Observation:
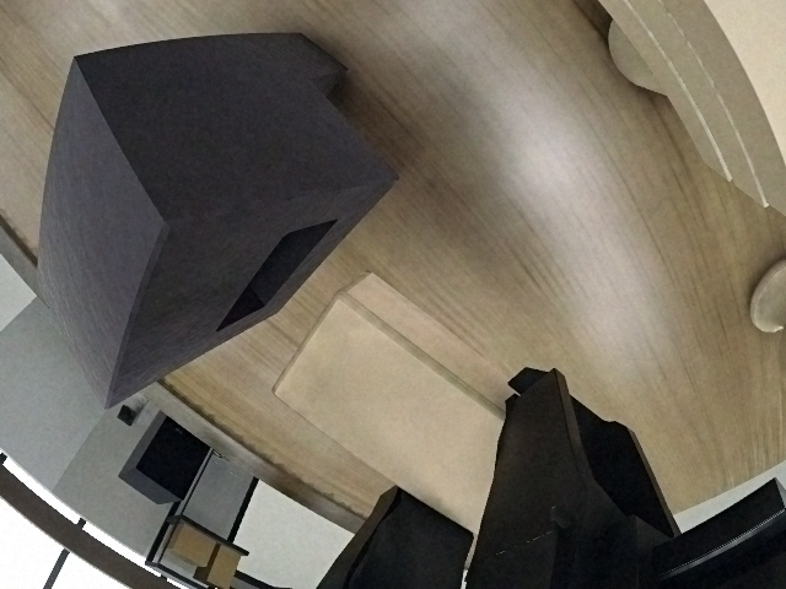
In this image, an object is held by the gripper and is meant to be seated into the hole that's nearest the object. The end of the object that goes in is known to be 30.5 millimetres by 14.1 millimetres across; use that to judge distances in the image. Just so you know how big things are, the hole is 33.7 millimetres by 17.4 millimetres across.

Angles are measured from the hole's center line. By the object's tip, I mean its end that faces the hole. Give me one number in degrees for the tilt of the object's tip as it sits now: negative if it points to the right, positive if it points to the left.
+12°

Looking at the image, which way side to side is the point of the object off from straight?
Left

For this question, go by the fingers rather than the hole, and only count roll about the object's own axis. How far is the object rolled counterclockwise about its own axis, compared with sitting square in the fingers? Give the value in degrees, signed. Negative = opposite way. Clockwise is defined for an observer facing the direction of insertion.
-6

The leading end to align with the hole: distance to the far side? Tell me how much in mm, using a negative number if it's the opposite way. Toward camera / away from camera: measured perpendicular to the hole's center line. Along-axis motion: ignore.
2.7

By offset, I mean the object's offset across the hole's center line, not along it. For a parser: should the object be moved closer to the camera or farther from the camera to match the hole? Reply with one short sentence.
It should be moved farther from the camera.

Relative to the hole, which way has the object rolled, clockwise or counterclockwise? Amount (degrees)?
5 degrees clockwise
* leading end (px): (312, 330)
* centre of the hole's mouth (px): (272, 277)
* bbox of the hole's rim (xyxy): [214, 217, 340, 333]
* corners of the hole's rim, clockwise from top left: (285, 233), (340, 217), (264, 306), (214, 333)
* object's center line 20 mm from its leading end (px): (392, 392)
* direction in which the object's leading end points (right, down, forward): [-0.79, -0.61, 0.02]
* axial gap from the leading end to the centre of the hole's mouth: 14.2 mm
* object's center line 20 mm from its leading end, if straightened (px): (377, 407)
